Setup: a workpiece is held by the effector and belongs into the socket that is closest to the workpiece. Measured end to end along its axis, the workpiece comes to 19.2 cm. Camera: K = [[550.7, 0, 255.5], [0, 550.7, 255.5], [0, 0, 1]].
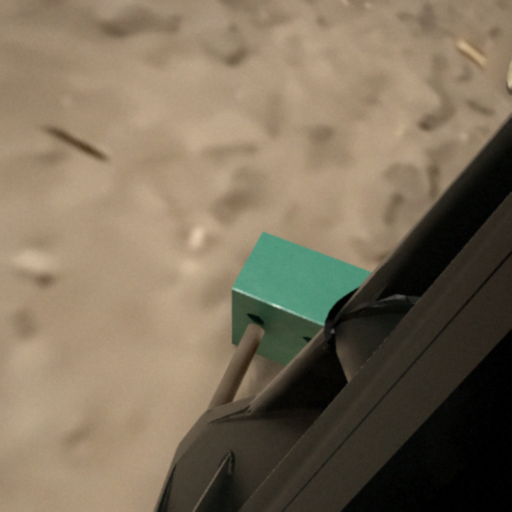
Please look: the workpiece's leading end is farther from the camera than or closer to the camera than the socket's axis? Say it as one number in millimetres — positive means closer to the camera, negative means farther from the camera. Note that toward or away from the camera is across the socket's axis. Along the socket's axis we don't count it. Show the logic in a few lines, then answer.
Leading end at (258, 328), socket at (255, 318)
Gap along the axis ≈ 0.6 mm
Pushed straight in, it lands at (259, 326)
Its miss has a component of 5.1 px farther from the camera
Scale that way ≈ 1.71 px/mm
Offset = 5.1 / 1.71 = 3.0 mm
So: -3.0

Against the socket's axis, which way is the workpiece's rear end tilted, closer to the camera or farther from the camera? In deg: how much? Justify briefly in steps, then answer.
Leading end at (258, 328)
10 mm back along its center line: (242, 360)
If it were straight, that would be at (241, 360)
The difference has a component of 0.8 px closer to the camera
At about 1.51 px/mm, that's 0.8 / 1.51 = 0.5 mm
Its rear end leans asin(0.5 / 10) = 3° that way, so its leading end points farther from the camera
So: 3° closer

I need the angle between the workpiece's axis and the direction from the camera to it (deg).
62

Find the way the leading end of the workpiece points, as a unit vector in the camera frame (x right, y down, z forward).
[0.39, -0.72, 0.57]

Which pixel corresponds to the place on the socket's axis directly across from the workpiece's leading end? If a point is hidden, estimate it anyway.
(254, 320)
